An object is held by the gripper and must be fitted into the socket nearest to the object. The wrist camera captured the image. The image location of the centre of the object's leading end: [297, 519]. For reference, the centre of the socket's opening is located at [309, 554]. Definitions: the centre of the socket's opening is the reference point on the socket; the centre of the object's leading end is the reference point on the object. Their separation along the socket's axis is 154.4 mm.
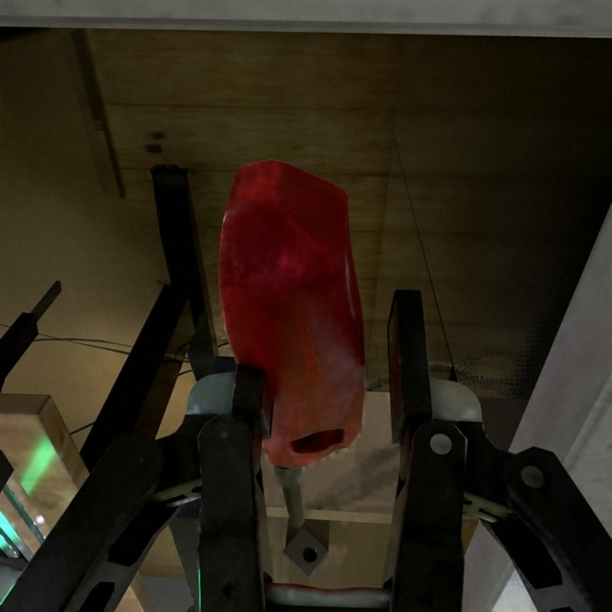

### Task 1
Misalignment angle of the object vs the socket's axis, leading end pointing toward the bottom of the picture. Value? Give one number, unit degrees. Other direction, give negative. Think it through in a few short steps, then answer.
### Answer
Leading end at [297, 519]
50 mm back along its center line: [294, 501]
If it were straight, that would be at [293, 501]
The difference has a component of 0.0 px toward the top of the picture
At about 1.79 px/mm, that's 0.0 / 1.79 = 0.0 mm
Its rear end leans asin(0.0 / 50) = 0° that way
Final answer: 0
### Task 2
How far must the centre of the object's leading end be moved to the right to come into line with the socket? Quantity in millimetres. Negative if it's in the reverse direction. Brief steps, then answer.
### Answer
Leading end at [297, 519], socket at [309, 554]
Gap along the axis ≈ 154.4 mm
Pushed straight in, it lands at [304, 555]
Its miss has a component of 5.5 px to the left
Scale that way ≈ 1.07 px/mm
Offset = 5.5 / 1.07 = 5.1 mm
Final answer: 5.1
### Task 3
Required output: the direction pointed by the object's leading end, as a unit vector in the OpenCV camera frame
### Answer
[0.02, 0.58, 0.82]
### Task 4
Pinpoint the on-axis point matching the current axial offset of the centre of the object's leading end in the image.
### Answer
[304, 518]
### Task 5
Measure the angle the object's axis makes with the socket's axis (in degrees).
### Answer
1 degree
